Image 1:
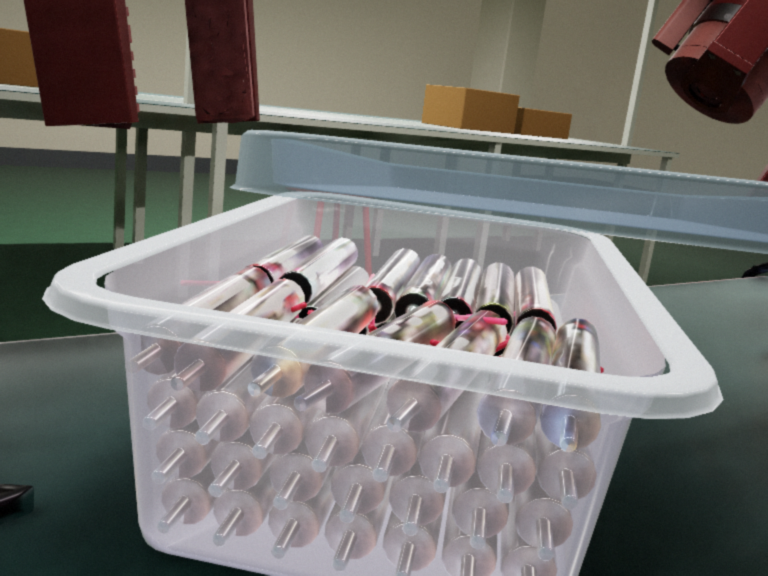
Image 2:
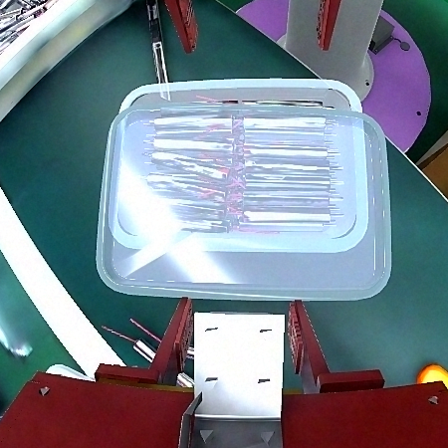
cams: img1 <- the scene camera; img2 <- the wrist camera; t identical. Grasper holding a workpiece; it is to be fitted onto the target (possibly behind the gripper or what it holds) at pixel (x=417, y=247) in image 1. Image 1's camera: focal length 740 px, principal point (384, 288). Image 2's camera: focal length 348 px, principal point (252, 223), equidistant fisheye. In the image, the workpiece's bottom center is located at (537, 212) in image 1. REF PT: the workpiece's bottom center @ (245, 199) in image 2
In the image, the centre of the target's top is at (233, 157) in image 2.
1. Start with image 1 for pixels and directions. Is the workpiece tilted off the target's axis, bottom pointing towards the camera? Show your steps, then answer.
If it were straight, the workpiece would be seen about 83° from end-on
It's seen about 89° from end-on
Its rear end leans 89 - 83 = 6° away from the camera, so its bottom points towards the camera
So: yes
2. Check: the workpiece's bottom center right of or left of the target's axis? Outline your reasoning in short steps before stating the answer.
Bottom at (537, 212), target at (417, 247)
Gap along the axis ≈ 12.6 mm
Pushed straight on, it lands at (530, 257)
Its miss has a component of 112.8 px right
Scale that way ≈ 3.66 px/mm
Offset = 112.8 / 3.66 = 30.8 mm
So: right
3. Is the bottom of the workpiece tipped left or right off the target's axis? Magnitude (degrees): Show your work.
Bottom at (537, 212)
10 mm back along its center line: (542, 176)
If it were straight, that would be at (543, 176)
The difference has a component of 0.7 px left
At about 3.73 px/mm, that's 0.7 / 3.73 = 0.2 mm
Its rear end leans asin(0.2 / 10) = 1° that way, so its bottom points right
So: 1° right
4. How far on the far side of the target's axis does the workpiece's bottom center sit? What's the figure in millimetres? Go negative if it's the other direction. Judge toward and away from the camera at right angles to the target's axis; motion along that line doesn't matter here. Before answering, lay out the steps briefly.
Image 1: bottom at (537, 212), target at (417, 247)
Image 2: bottom at (245, 199), target at (233, 157)
Let g be the gap along the axis, d the offset away from image 1's camera, and s the offset to the right in image 1
s ≈ 30.8 mm
In image 1 it looks 13.7 mm out along the axis: 0.98 g + 0.19 d - 0.01 s = 13.7
In image 2 it looks -2.4 mm across the axis (right is positive): 0.93 d - 0.36 s = -2.4
Solving: g = 12.5 mm, d = 9.3 mm
So: 9.3
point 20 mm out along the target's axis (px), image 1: (427, 174)
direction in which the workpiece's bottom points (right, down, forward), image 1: [-0.11, 0.98, 0.15]
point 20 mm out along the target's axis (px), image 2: (229, 147)
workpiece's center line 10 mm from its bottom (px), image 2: (245, 195)
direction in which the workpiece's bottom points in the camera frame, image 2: [-0.03, 0.14, 0.99]
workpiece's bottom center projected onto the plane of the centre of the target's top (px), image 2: (247, 202)
